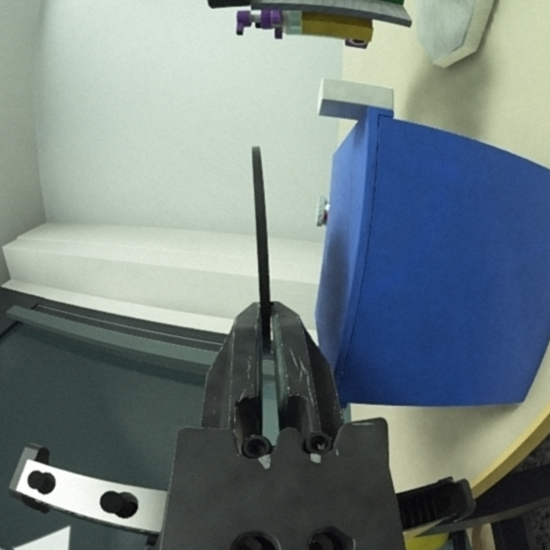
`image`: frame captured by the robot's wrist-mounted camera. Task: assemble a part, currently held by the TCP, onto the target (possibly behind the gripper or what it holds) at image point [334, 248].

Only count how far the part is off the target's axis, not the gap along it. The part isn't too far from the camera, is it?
No, it isn't.

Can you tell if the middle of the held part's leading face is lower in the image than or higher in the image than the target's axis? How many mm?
6 mm lower

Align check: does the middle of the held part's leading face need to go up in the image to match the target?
Yes

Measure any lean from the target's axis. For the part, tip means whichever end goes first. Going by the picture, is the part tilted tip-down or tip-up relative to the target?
tip-up

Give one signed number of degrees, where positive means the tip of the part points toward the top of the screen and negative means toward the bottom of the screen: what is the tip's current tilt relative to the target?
9

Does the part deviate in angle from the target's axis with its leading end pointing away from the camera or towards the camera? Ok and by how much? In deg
6° away

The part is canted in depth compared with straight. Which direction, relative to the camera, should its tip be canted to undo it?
Toward the camera

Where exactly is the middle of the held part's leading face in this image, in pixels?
(265, 251)

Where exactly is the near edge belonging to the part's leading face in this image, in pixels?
(269, 252)

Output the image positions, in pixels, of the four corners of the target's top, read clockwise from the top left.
(368, 104), (324, 408), (314, 314), (332, 154)

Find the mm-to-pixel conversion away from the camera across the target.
0.2

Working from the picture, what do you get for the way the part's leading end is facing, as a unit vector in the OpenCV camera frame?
[1.00, -0.05, -0.07]

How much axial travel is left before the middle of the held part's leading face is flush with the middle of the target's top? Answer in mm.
37 mm

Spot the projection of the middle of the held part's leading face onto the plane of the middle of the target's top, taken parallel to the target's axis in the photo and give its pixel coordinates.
(339, 260)

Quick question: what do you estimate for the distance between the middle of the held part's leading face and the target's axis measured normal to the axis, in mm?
23
